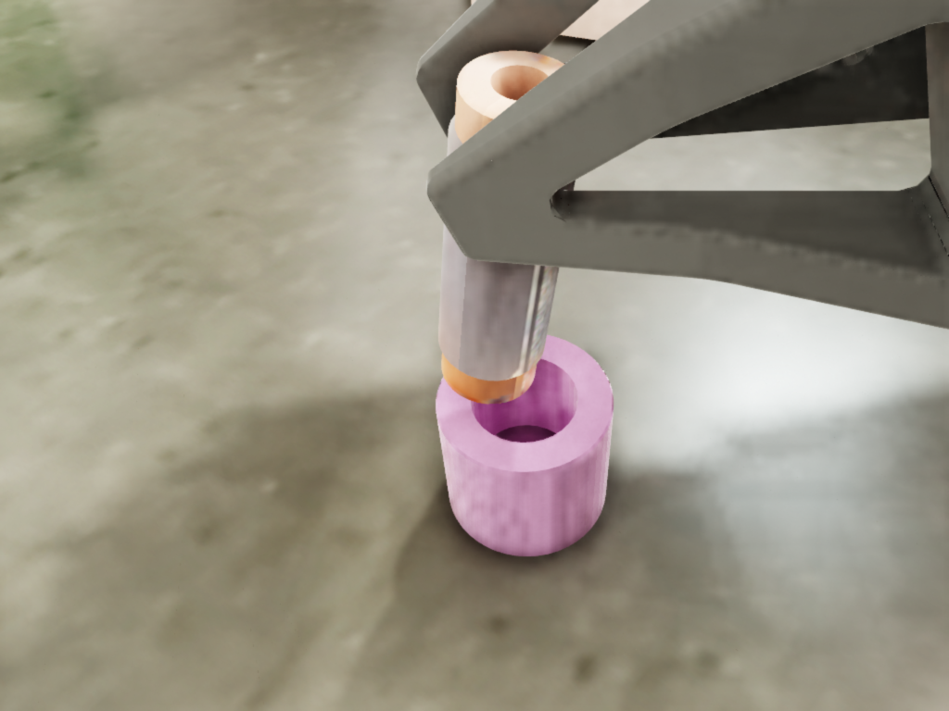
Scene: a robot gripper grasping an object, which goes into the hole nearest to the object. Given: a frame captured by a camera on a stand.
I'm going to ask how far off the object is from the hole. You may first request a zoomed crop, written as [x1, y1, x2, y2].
[360, 190, 650, 480]
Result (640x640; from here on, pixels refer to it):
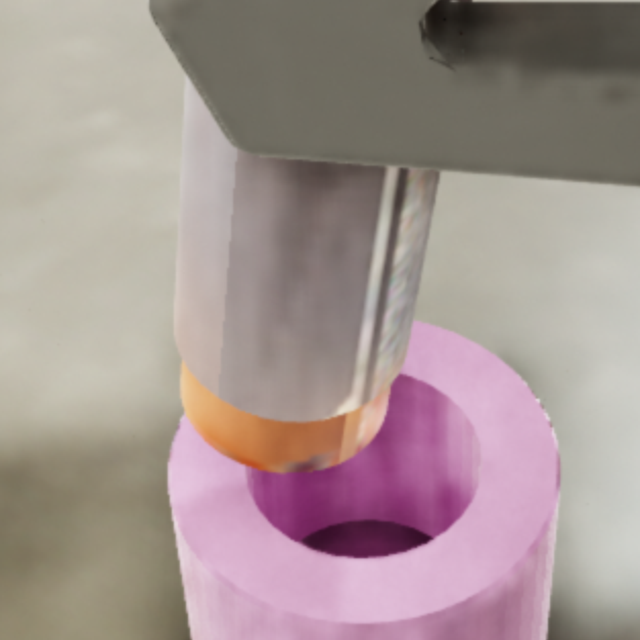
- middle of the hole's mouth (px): [362, 460]
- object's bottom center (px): [284, 394]
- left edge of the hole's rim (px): [244, 466]
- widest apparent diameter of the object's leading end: 207 px
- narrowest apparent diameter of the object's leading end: 159 px
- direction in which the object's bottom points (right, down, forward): [-0.06, 0.64, 0.76]
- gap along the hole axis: 11.2 mm
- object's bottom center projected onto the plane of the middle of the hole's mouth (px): [290, 479]
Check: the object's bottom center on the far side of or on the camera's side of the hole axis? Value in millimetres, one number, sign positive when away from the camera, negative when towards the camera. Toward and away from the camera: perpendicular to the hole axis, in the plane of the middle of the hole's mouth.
-1.6
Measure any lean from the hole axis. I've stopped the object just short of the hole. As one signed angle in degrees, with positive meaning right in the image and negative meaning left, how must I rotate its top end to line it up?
-7°
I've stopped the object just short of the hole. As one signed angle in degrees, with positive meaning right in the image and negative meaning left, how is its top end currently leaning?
7°
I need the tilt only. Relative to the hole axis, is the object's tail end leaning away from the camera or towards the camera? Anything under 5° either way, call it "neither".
neither
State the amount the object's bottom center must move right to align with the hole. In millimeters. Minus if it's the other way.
6.1
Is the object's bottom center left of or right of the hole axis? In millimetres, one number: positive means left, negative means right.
6.1
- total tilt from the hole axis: 7°
